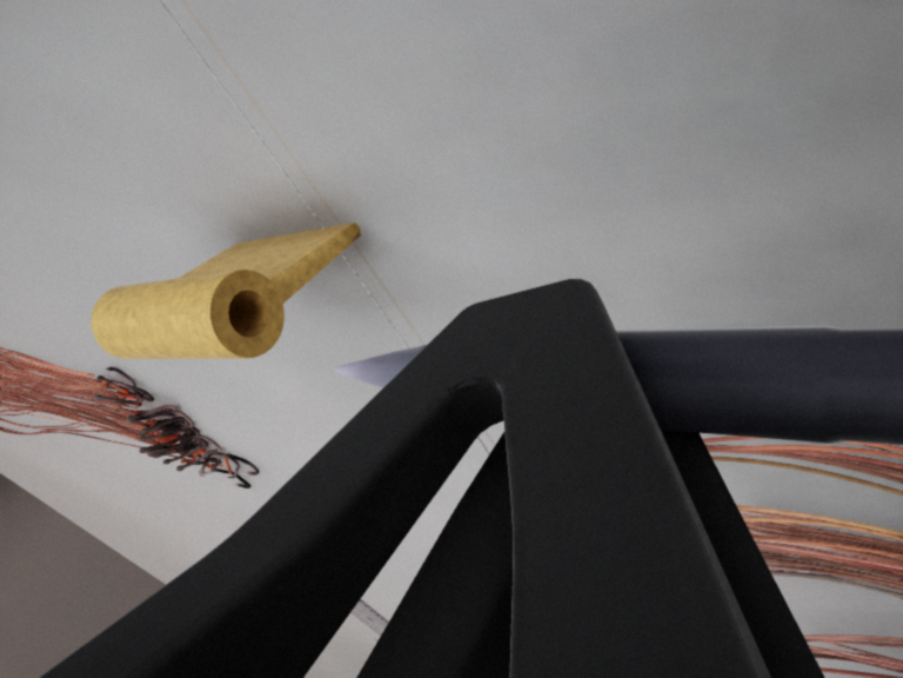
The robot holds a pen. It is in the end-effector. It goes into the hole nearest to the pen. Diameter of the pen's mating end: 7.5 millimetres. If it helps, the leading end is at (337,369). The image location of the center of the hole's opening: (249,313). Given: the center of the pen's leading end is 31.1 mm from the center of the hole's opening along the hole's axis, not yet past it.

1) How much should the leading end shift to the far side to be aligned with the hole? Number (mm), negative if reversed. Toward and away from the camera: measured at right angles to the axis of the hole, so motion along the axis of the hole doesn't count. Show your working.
Leading end at (337,369), hole at (249,313)
Gap along the axis ≈ 31.1 mm
Pushed straight in, it lands at (205,368)
Its miss has a component of 45.5 px to the near side
Scale that way ≈ 5.12 px/mm
Offset = 45.5 / 5.12 = 8.9 mm
So: 8.9
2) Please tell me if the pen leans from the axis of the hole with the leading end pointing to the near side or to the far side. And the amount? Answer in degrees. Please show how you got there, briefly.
If it were straight, the pen would be seen about 43° from end-on
It's seen about 38° from end-on
Its back end leans 43 - 38 = 5° to the near side, so its leading end points to the far side
So: 5 deg to the far side
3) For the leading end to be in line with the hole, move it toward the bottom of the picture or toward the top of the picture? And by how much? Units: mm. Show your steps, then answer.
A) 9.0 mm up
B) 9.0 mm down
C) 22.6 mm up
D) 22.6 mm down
Leading end at (337,369), hole at (249,313)
Gap along the axis ≈ 31.1 mm
Pushed straight in, it lands at (205,368)
Its miss has a component of 53.2 px toward the bottom of the picture
Scale that way ≈ 5.9 px/mm
Offset = 53.2 / 5.9 = 9.0 mm
So: A
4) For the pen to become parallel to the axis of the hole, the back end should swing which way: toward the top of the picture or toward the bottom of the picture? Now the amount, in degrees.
1 deg up
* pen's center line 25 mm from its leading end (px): (478,374)
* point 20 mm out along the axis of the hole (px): (327,308)
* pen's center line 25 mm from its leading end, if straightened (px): (489,370)
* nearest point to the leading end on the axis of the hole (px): (379,304)
